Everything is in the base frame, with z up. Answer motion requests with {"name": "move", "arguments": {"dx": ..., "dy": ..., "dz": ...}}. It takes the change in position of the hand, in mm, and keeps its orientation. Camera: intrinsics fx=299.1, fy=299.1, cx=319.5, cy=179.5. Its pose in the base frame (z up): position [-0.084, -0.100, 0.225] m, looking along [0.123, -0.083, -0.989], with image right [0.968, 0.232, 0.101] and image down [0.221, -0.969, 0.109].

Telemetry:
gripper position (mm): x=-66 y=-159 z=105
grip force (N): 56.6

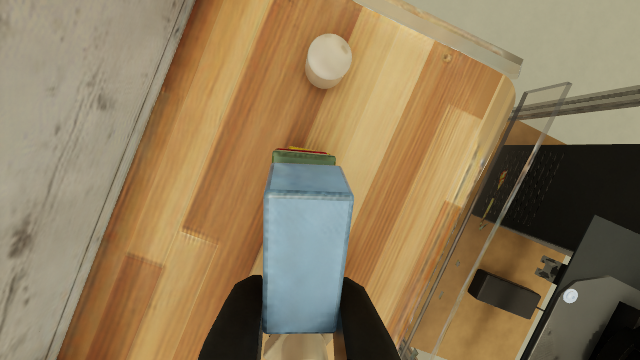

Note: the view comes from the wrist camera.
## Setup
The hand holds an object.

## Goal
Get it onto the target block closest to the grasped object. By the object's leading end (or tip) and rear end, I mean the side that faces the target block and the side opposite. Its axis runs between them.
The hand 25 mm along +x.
{"name": "move", "arguments": {"dx": 25, "dy": 0, "dz": 0}}
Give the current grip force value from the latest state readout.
56.6 N
